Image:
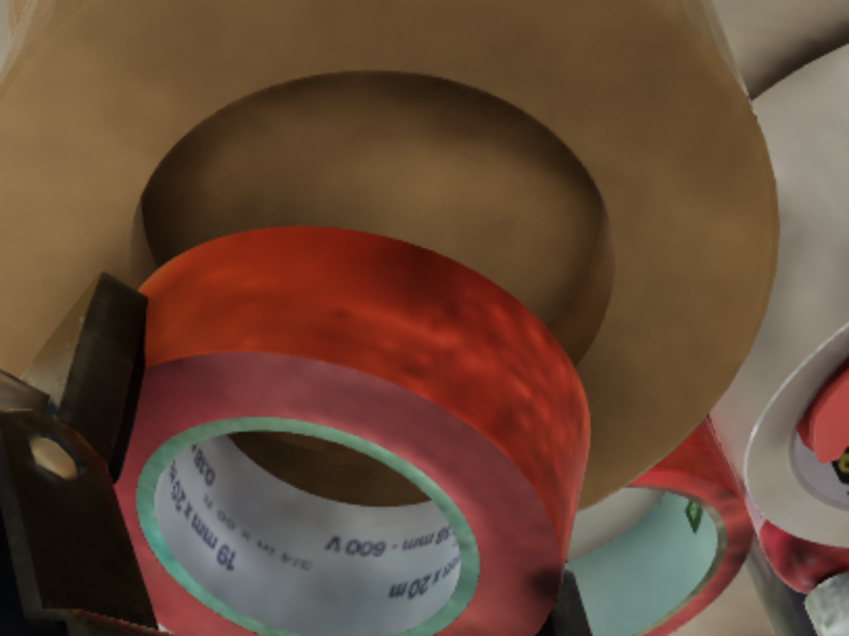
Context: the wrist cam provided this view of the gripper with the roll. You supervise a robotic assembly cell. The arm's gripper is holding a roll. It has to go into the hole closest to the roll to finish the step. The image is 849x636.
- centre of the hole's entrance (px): [372, 276]
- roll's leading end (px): [349, 405]
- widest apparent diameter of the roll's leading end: 484 px
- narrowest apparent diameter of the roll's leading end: 325 px
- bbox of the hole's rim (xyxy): [128, 71, 615, 453]
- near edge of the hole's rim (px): [374, 64]
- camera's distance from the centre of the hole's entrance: 18.2 cm
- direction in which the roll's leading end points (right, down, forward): [0.18, -0.60, 0.78]
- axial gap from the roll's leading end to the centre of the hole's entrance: 8.6 mm
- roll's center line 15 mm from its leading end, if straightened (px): [348, 503]
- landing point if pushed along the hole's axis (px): [350, 355]
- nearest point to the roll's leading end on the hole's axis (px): [372, 324]

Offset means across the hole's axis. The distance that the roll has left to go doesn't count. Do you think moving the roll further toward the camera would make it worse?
No

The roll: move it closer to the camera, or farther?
Closer

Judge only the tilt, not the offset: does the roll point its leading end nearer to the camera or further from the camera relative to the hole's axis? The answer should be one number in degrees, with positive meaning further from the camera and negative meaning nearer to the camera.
-5

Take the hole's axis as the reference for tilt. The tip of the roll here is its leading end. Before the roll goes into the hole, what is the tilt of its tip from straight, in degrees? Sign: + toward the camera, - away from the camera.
+5°
